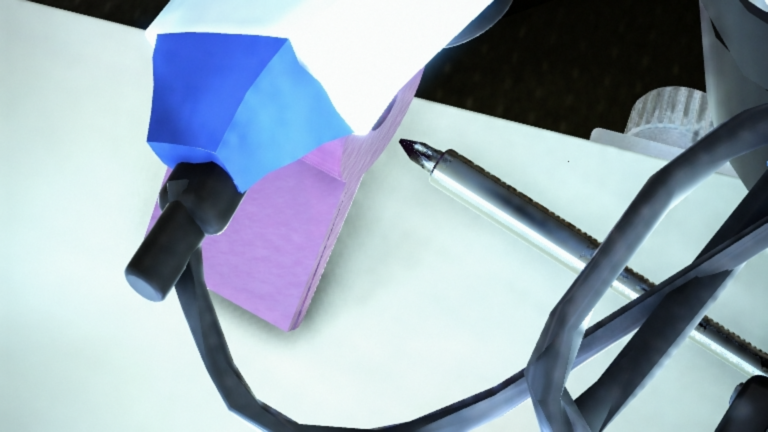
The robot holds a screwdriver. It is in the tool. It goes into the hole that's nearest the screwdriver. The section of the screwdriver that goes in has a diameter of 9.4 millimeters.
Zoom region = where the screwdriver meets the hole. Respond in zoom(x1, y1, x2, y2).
zoom(330, 40, 560, 270)
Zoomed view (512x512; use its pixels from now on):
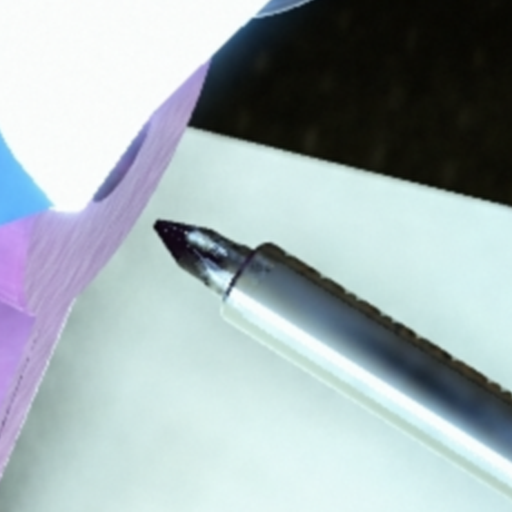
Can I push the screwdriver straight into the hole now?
Not yet. Tilt the screwdriver's rear end 5° toward the top of the picture, pivoting on its leading end. Shift the screwdriver 5.8 mm toward the top of the picture and 3.5 mm to the near side. Then guide it straight in.
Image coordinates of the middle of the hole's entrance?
[123, 143]
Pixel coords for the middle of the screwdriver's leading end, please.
[155, 222]
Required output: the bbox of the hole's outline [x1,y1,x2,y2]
[90, 85, 157, 201]
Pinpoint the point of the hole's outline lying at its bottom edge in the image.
[94, 201]
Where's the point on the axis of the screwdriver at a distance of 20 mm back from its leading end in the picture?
[315, 323]
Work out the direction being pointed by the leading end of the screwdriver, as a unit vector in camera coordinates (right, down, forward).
[-0.82, -0.53, 0.22]
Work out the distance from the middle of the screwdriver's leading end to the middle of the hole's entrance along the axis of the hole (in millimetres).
6.0
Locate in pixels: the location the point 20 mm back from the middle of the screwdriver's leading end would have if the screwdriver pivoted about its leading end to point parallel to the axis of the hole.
[322, 308]
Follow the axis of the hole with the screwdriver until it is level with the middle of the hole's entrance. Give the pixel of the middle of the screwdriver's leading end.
[106, 197]
